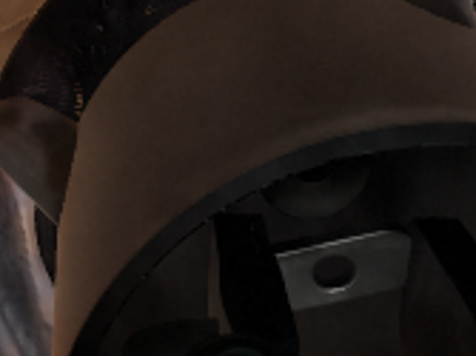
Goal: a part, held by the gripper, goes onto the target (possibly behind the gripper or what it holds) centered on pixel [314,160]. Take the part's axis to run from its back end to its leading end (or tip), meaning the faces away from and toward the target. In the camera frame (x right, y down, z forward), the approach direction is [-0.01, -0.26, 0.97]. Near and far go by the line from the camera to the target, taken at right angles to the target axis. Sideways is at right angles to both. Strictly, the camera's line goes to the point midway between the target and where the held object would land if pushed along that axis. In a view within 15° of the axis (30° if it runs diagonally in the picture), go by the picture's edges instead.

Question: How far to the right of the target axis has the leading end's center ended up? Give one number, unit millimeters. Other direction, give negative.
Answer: -3.7
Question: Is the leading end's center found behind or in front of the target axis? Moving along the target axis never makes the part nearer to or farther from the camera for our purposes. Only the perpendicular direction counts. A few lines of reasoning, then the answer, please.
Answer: Leading end at (329, 261), target at (314, 160)
Gap along the axis ≈ 21.0 mm
Pushed straight on, it lands at (304, 198)
Its miss has a component of 31.1 px away from the viewer
Scale that way ≈ 5.96 px/mm
Offset = 31.1 / 5.96 = 5.2 mm
Final answer: behind
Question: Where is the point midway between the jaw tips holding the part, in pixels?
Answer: (329, 282)
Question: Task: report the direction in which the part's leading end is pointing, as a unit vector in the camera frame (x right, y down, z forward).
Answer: [0.00, -0.36, 0.93]
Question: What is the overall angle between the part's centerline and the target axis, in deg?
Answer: 6°
